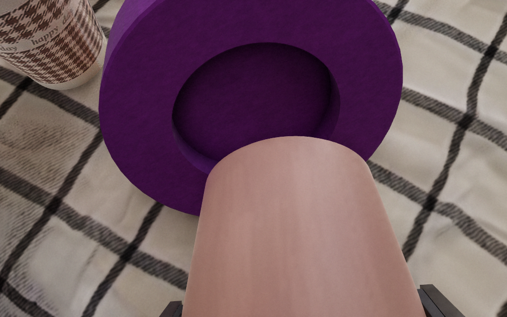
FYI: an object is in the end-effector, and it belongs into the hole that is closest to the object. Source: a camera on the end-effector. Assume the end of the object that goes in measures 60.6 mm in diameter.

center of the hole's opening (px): [258, 121]
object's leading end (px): [287, 187]
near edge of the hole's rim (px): [233, 47]
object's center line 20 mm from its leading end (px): [292, 236]
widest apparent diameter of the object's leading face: 162 px
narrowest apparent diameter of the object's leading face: 94 px
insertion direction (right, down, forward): [-0.18, -0.66, 0.73]
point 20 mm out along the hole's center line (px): [269, 156]
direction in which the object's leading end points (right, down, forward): [-0.03, -0.78, 0.63]
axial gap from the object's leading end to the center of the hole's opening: 20.6 mm
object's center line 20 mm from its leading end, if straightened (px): [302, 230]
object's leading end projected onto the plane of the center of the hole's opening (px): [275, 150]
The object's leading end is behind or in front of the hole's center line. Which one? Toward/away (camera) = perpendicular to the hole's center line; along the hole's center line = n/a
behind
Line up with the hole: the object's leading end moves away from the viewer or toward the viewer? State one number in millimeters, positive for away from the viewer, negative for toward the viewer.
-16.4
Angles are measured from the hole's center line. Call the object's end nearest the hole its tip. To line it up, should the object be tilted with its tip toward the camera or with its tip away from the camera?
Tilt it 6° with its tip away from the camera.
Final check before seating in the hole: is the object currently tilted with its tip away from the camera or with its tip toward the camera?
It is tilted with its tip 6° toward the camera.
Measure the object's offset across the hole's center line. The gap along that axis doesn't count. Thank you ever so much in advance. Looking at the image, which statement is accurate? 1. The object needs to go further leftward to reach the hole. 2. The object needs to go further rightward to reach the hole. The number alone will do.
1
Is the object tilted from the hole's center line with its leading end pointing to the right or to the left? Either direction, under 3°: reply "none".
right
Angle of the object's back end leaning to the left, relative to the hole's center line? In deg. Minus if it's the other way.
11
